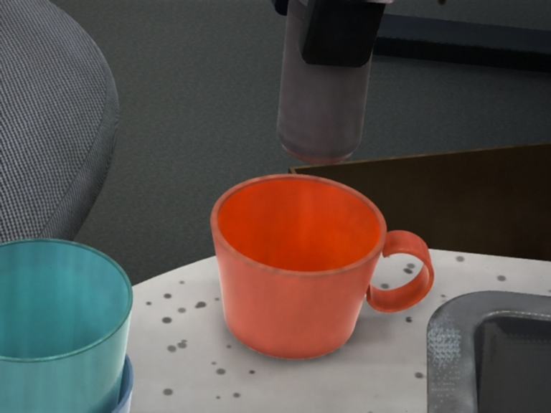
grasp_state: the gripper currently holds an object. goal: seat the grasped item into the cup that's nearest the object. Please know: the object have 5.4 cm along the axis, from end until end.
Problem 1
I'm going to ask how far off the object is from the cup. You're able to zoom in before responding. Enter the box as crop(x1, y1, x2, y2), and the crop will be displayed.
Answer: crop(160, 0, 480, 320)
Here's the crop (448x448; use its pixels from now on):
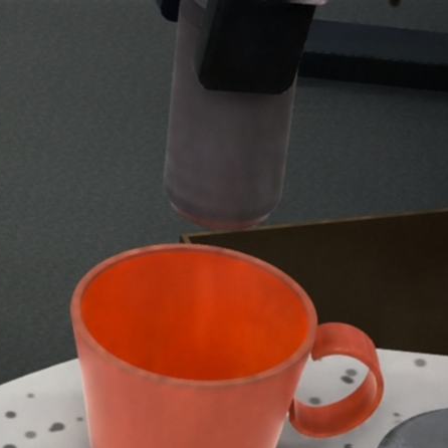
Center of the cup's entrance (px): [194, 310]
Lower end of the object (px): [220, 202]
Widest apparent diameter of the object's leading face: 105 px
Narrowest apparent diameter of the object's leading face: 56 px
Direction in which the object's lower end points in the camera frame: [-0.08, 0.82, 0.57]
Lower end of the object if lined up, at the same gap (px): [202, 236]
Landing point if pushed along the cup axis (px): [213, 275]

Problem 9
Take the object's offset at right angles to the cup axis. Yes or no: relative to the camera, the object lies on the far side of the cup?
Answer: Yes

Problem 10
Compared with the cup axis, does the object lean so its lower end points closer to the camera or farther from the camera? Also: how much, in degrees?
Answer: 0°
